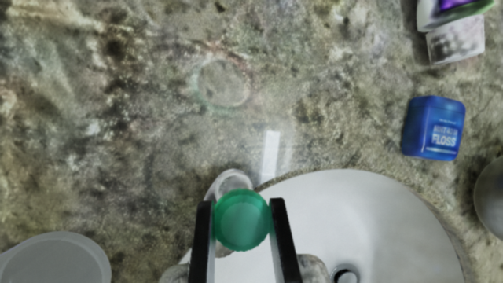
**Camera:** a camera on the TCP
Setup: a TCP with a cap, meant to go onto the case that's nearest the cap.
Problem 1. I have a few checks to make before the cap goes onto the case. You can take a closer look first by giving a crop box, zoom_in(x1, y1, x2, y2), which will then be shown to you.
zoom_in(170, 150, 290, 270)
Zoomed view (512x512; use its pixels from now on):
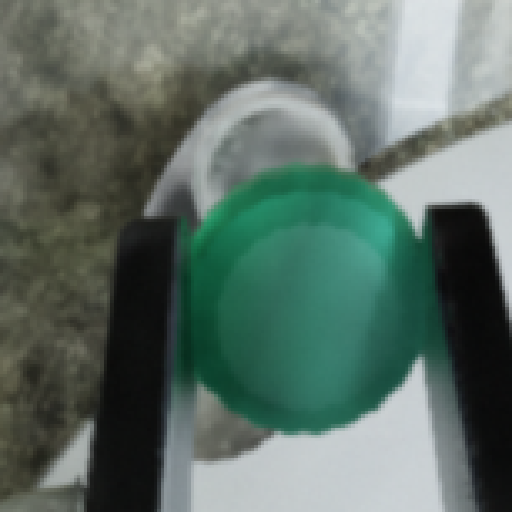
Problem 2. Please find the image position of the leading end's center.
(304, 285)
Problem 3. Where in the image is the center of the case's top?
(275, 180)
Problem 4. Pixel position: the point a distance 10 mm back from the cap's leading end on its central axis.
(309, 316)
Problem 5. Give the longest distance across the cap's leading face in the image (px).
253
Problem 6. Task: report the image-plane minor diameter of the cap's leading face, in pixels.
242
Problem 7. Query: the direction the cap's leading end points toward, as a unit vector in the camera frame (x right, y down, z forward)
[-0.10, 0.02, 0.99]
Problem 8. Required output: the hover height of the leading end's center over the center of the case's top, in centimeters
3.00
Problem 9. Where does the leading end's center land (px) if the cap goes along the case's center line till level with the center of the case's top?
(286, 208)
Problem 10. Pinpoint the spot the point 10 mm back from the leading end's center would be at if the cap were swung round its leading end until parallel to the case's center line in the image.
(313, 321)
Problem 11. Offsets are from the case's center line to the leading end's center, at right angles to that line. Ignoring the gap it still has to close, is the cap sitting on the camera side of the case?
No
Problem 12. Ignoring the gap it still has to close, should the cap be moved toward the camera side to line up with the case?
Yes
